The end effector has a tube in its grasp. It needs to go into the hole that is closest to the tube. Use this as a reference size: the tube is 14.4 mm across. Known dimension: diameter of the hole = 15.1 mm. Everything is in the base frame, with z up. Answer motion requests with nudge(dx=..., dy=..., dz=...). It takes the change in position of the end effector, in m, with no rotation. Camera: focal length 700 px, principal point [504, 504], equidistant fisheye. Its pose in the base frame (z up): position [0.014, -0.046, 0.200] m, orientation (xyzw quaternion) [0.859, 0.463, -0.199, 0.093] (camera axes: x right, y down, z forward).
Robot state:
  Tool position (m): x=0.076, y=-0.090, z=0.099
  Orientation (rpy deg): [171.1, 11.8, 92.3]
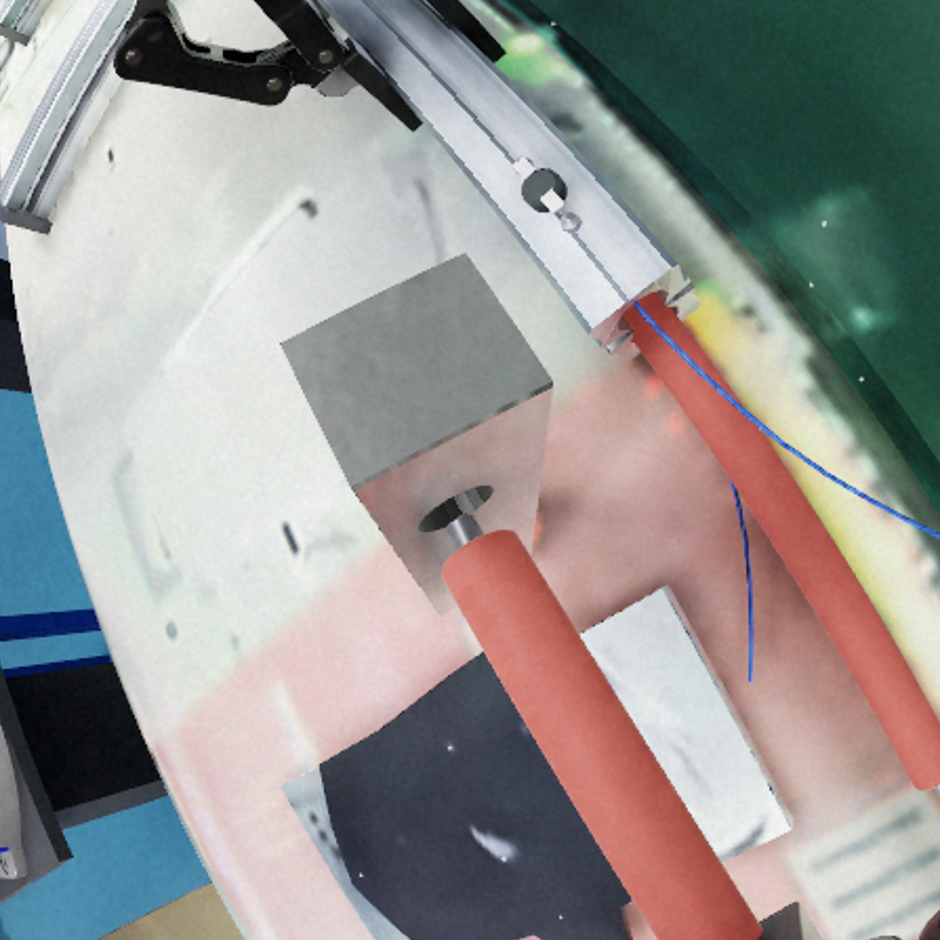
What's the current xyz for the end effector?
x=0.076, y=-0.090, z=0.099
